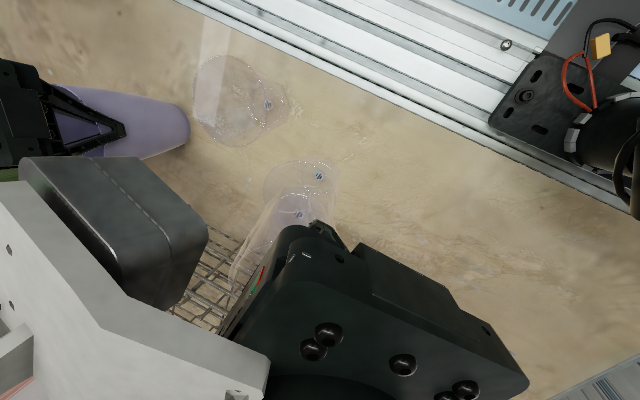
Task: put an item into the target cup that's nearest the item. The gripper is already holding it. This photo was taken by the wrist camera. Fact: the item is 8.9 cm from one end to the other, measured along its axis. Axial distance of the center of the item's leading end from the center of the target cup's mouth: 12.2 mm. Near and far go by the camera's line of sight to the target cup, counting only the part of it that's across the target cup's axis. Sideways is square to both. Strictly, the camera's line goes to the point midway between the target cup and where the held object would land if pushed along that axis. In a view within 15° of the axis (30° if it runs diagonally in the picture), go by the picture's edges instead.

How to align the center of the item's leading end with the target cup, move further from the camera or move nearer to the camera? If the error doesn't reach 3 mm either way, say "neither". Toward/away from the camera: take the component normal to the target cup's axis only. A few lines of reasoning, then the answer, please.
Leading end at (298, 212), target cup at (297, 199)
Gap along the axis ≈ 12.2 mm
Pushed straight in, it lands at (302, 207)
Its miss has a component of 3.3 px further from the camera
Scale that way ≈ 0.81 px/mm
Offset = 3.3 / 0.81 = 4.1 mm
Final answer: Nearer
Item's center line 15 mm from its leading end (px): (297, 221)
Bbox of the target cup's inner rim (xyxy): [264, 162, 333, 231]
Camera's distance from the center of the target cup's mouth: 23.8 cm
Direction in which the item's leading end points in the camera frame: [-0.02, -0.52, 0.86]
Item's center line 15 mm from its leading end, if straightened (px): (293, 218)
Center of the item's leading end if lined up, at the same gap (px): (293, 203)
